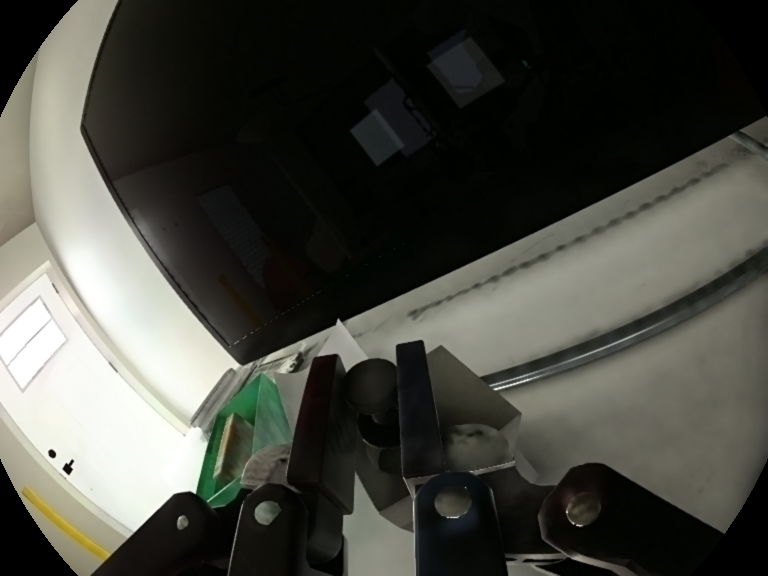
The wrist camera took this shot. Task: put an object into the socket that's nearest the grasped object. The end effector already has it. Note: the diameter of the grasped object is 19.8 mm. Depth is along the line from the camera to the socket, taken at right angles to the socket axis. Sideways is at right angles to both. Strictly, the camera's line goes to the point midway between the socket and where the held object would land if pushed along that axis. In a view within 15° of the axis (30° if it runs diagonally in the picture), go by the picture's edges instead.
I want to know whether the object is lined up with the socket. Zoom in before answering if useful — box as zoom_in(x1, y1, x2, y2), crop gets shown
zoom_in(330, 360, 480, 510)
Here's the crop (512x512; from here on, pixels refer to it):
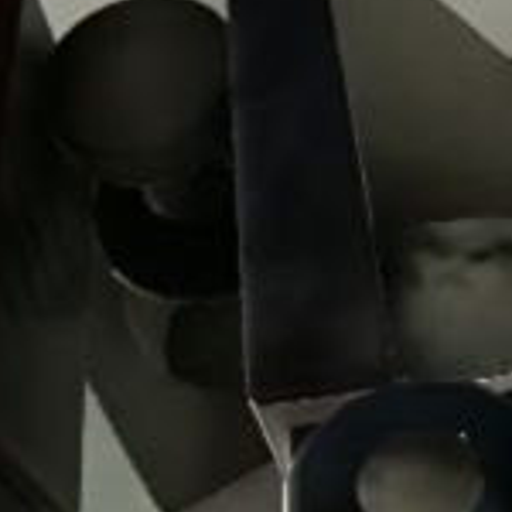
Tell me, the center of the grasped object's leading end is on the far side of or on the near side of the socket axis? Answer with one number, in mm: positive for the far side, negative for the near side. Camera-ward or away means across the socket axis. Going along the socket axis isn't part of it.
6.6
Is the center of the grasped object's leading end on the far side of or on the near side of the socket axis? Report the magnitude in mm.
Far side, 6.6 mm
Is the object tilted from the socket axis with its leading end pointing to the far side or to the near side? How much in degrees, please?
0°
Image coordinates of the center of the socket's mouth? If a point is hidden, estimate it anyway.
[238, 279]
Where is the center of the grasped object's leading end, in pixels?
[204, 212]
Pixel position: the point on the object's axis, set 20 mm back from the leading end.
[141, 82]
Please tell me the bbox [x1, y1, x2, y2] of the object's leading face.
[98, 125, 312, 307]
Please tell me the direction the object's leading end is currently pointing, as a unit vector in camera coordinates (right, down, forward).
[0.25, 0.82, 0.52]
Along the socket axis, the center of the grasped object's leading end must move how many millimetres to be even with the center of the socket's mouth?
2.7 mm
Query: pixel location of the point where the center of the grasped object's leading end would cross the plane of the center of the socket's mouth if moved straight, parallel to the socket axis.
[211, 225]
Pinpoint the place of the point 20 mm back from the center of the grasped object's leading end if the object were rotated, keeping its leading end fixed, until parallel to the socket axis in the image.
[139, 84]
